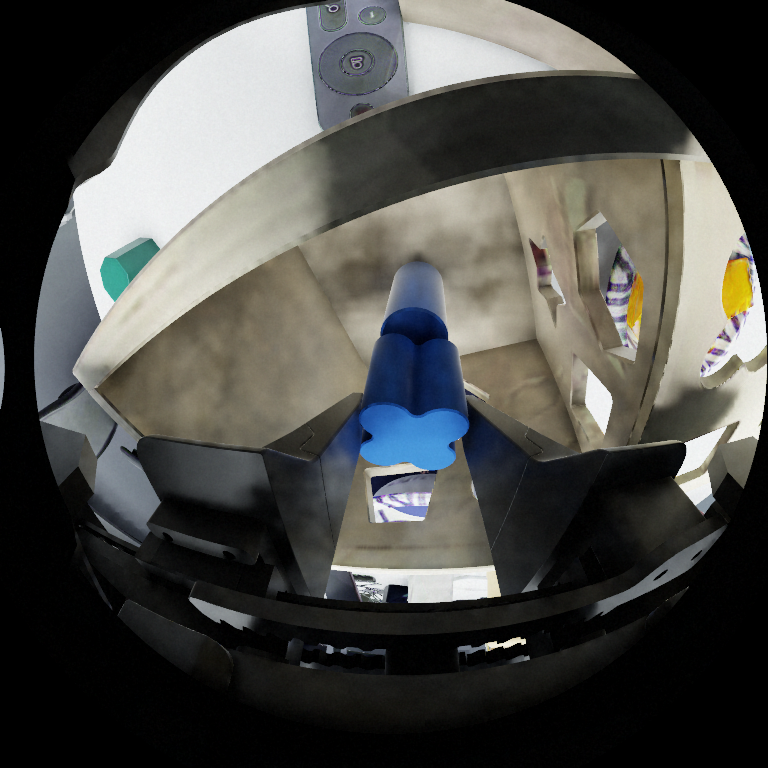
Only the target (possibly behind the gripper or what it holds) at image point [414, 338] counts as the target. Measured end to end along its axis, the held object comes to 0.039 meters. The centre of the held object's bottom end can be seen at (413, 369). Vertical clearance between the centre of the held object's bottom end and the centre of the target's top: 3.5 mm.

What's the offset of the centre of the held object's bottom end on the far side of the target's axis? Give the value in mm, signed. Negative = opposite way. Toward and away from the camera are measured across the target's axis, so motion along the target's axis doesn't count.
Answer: 14.0
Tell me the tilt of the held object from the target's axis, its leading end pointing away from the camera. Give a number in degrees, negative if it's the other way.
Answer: 0
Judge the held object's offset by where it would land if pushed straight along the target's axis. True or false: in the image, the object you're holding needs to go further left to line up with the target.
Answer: True
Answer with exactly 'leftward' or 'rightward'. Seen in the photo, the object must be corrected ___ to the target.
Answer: leftward
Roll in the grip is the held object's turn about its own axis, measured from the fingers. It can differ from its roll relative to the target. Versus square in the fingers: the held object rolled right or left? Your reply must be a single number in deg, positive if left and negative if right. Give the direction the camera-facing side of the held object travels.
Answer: -3
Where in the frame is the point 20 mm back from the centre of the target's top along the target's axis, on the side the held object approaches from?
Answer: (411, 369)
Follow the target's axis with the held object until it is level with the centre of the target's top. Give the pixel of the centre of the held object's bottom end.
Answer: (414, 364)
